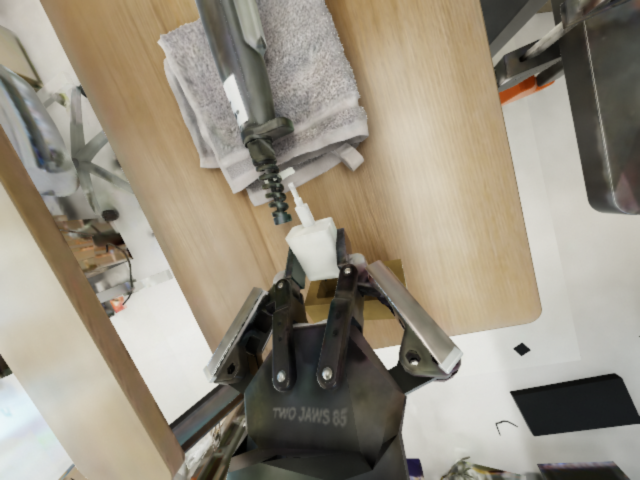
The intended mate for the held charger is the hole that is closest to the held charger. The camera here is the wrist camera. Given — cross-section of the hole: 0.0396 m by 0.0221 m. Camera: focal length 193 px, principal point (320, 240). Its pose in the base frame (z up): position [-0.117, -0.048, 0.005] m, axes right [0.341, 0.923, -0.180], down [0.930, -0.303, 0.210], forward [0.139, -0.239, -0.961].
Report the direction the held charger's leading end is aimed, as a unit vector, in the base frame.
[0.94, 0.00, -0.35]
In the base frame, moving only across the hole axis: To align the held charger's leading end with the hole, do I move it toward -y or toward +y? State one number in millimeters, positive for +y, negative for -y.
0.6
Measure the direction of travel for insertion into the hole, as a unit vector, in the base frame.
[0.93, 0.00, -0.38]
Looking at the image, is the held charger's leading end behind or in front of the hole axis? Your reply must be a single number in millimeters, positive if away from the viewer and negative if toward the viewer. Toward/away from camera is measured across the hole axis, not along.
2.4
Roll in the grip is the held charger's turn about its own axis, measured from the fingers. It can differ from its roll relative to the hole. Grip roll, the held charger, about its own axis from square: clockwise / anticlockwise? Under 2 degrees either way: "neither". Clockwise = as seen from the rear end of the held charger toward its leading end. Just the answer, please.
clockwise
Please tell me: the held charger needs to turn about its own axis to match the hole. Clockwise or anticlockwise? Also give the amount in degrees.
1 degree anticlockwise
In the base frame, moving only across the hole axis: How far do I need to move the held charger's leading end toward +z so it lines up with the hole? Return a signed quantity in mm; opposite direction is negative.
2.2
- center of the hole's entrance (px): (337, 287)
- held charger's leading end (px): (333, 278)
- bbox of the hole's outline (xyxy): [315, 275, 358, 298]
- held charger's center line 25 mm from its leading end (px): (322, 257)
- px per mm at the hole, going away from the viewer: 0.8
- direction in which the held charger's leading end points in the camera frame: [0.38, 0.80, 0.47]
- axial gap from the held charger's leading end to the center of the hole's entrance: 9.8 mm
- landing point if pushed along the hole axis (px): (336, 285)
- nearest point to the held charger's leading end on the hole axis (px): (333, 280)
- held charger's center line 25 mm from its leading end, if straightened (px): (322, 258)
